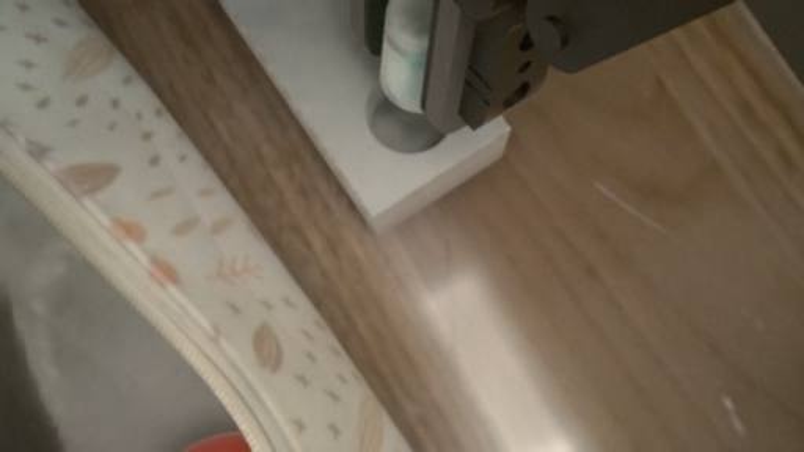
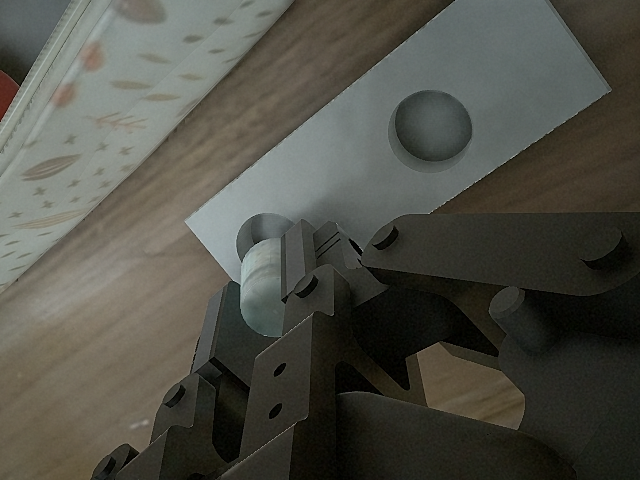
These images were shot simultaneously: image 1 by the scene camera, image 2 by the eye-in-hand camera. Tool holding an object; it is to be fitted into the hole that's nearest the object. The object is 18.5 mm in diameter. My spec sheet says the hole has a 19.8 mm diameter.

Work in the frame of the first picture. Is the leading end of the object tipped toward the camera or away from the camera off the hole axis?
toward

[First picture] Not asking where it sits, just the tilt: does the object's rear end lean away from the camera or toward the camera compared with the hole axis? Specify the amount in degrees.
15.7° away

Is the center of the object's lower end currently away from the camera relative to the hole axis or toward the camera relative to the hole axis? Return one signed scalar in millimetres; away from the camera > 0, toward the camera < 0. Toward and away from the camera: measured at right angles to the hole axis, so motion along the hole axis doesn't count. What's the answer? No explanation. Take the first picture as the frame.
4.0
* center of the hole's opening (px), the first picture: (409, 110)
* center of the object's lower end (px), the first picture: (424, 77)
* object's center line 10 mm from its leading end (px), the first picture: (426, 45)
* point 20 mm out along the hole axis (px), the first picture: (408, 74)
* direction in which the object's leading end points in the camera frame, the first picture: [-0.02, 0.47, 0.88]
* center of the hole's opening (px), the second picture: (271, 248)
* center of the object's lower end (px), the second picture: (277, 271)
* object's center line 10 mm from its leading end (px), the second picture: (276, 288)
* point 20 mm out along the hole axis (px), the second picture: (246, 277)
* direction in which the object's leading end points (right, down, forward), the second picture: [-0.04, -0.36, 0.93]
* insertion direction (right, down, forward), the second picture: [0.24, -0.34, 0.91]
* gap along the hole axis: 8.8 mm
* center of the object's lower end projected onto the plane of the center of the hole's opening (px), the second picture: (287, 259)
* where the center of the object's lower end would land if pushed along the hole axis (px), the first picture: (424, 93)

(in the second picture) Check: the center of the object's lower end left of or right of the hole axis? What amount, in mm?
4.4 mm right
